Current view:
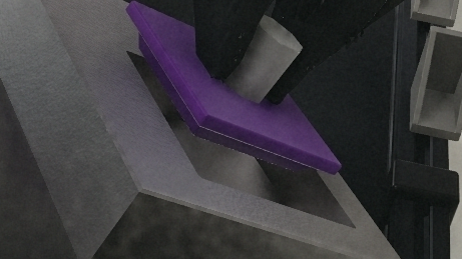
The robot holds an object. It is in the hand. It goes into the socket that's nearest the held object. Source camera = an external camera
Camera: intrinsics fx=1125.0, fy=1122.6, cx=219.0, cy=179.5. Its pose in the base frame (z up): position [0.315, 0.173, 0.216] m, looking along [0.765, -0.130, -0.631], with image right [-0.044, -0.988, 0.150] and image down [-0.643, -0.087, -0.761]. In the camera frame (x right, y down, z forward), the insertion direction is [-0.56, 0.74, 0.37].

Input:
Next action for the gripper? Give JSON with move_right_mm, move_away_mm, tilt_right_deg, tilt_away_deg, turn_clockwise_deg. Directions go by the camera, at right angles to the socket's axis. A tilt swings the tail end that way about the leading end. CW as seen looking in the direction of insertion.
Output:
{"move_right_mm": 10.0, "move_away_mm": -1.4, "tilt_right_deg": -2, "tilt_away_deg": 0, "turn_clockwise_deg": 3}
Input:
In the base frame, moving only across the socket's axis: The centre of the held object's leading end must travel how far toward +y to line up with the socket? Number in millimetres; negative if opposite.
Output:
-8
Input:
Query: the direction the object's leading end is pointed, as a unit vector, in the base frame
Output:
[-0.16, 0.47, -0.87]
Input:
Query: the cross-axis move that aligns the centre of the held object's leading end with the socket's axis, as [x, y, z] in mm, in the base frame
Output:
[-5.3, -8.1, -3.0]
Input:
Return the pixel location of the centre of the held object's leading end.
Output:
(216, 110)
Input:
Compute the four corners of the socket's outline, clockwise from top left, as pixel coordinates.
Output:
(125, 49), (272, 108), (357, 229), (199, 177)
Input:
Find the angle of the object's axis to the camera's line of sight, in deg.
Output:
71°
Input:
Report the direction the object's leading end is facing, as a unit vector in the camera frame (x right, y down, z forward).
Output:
[-0.58, 0.73, 0.36]
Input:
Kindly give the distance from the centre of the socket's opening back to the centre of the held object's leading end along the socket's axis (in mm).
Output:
2 mm
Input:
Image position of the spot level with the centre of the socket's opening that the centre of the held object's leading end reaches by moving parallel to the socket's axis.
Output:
(212, 116)
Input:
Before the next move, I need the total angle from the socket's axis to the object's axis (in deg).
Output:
2°
